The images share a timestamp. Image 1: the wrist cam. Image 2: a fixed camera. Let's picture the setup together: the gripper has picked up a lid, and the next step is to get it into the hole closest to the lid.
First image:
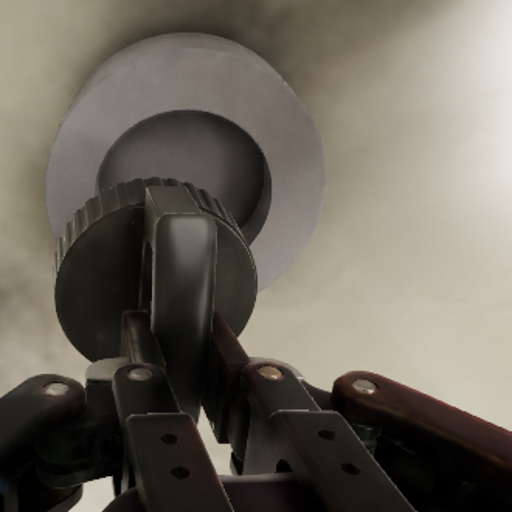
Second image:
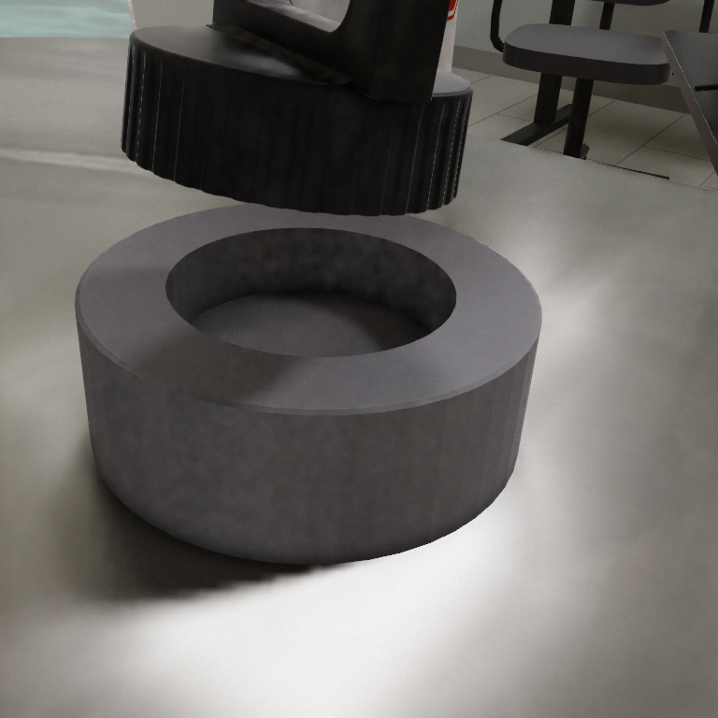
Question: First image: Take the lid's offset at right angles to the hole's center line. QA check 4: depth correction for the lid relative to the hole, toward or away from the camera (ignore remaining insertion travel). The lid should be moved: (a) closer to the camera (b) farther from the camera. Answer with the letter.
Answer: a
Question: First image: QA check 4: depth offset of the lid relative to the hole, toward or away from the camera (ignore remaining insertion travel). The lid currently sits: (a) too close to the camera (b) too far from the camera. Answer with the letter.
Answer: b
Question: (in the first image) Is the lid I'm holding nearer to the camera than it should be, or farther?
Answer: It's farther than it should be.
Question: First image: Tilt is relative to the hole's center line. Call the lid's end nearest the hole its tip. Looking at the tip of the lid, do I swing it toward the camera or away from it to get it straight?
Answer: Toward
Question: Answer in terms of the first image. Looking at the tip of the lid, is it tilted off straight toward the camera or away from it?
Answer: Away
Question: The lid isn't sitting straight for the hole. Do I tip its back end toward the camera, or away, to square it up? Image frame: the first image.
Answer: Away
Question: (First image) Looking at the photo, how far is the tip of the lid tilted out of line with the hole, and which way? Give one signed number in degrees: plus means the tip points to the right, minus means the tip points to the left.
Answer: -8°
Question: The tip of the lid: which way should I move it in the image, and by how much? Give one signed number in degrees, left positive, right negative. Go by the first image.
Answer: -8°
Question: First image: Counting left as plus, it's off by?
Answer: 13.3 mm
